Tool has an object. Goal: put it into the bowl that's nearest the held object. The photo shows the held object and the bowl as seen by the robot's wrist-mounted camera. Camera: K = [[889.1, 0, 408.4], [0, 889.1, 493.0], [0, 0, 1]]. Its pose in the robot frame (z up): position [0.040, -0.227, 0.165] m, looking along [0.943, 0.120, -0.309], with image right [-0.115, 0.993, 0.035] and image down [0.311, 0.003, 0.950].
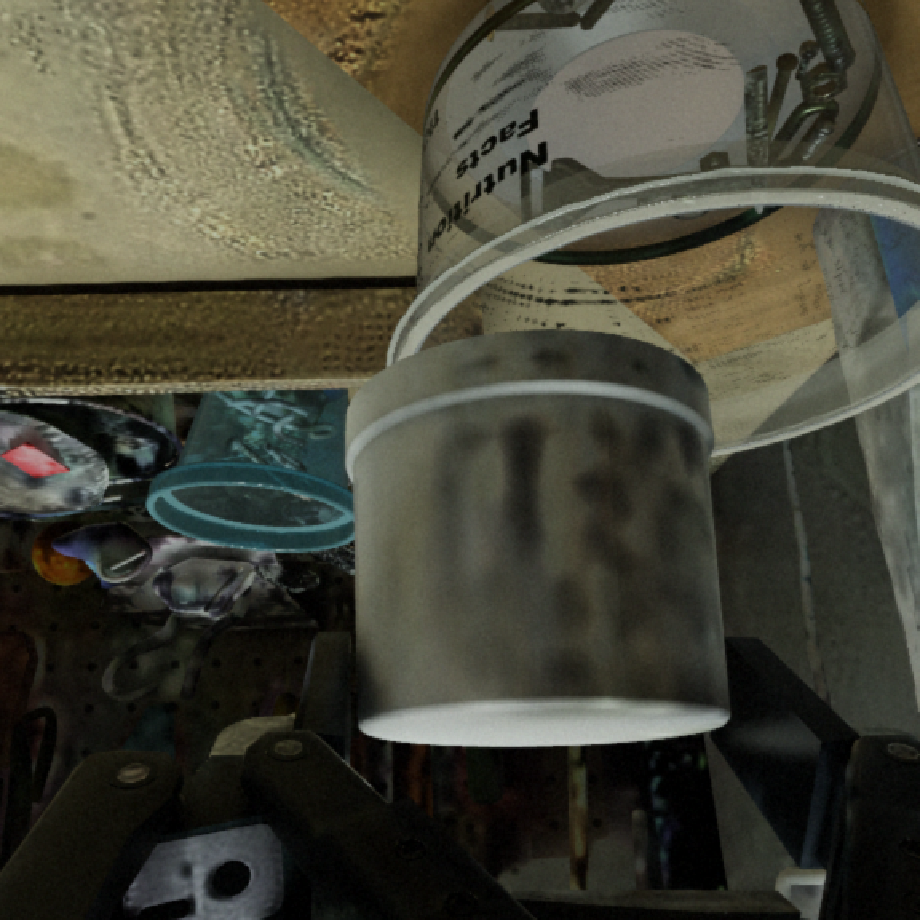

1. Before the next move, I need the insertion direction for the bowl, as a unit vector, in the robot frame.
[0.00, 0.00, -1.00]
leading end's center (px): [523, 423]
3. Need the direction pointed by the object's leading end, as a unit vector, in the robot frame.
[0.05, 0.03, -1.00]
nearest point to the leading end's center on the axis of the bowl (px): [674, 419]
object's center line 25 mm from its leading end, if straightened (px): [533, 545]
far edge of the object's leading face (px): [541, 486]
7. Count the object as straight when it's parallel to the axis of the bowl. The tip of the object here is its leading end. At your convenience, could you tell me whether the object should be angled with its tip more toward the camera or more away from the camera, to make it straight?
Toward
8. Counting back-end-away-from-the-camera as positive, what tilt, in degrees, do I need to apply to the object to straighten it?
3 degrees
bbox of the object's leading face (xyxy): [346, 329, 708, 488]
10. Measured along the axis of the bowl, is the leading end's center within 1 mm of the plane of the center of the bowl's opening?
no
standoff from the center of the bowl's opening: 11 mm
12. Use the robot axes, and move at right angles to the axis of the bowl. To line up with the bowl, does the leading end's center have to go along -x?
yes
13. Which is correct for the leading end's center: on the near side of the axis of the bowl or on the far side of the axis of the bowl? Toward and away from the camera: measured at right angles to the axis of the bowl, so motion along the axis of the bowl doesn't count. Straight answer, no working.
near side
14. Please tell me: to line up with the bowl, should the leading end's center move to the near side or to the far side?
far side
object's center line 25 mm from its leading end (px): [530, 543]
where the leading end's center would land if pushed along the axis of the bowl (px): [519, 373]
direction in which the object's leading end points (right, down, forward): [-0.01, -0.93, 0.36]
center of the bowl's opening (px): [667, 369]
